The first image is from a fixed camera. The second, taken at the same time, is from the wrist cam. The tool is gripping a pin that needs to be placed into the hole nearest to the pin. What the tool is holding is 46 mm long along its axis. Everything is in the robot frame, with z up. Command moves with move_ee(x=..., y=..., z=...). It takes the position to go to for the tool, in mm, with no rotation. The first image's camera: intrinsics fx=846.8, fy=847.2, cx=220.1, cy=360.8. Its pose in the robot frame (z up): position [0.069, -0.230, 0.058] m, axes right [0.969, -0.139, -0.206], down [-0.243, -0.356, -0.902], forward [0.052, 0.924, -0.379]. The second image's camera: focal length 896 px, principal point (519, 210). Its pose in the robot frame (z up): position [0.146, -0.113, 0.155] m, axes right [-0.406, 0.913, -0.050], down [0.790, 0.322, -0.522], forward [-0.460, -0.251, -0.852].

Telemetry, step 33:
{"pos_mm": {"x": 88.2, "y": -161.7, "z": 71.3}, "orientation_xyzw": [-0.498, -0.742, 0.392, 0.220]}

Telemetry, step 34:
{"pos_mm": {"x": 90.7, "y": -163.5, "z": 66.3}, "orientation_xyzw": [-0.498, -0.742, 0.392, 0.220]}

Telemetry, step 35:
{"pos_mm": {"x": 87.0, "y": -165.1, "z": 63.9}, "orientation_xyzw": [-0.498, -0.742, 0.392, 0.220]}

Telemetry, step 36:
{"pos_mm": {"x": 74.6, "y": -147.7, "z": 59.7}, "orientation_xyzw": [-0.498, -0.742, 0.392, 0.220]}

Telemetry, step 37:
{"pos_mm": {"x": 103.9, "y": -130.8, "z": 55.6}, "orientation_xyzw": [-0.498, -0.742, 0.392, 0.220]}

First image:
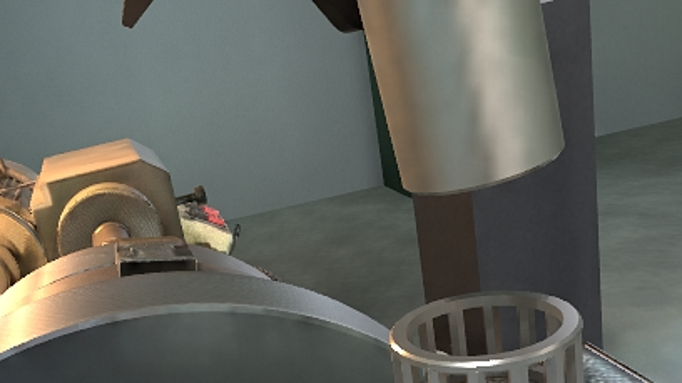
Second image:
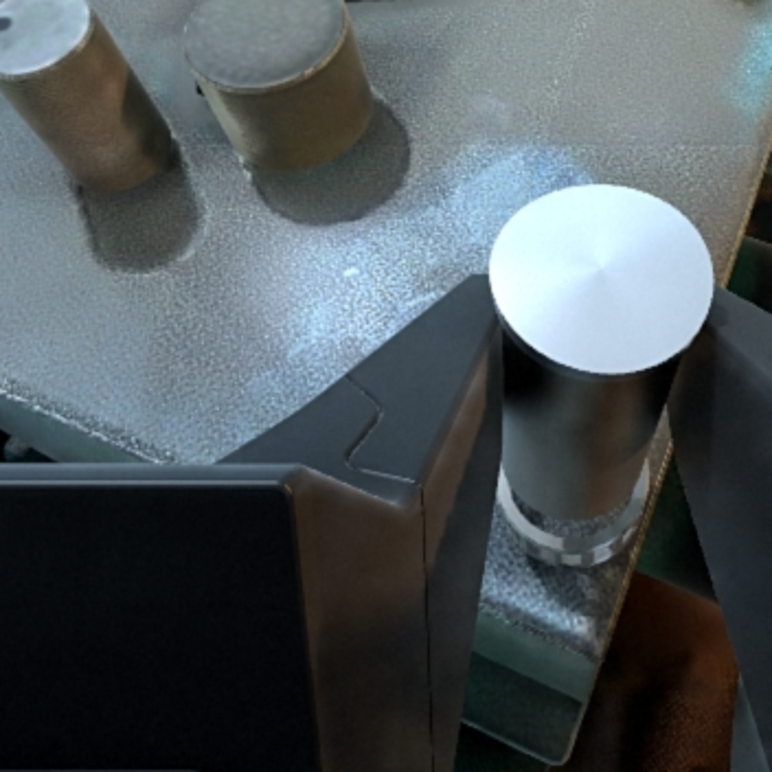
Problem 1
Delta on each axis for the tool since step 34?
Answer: {"x": 13.2, "y": 32.7, "z": -10.7}

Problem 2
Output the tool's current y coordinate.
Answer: -130.8

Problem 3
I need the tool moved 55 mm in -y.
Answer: move_ee(x=103.9, y=-185.8, z=55.6)
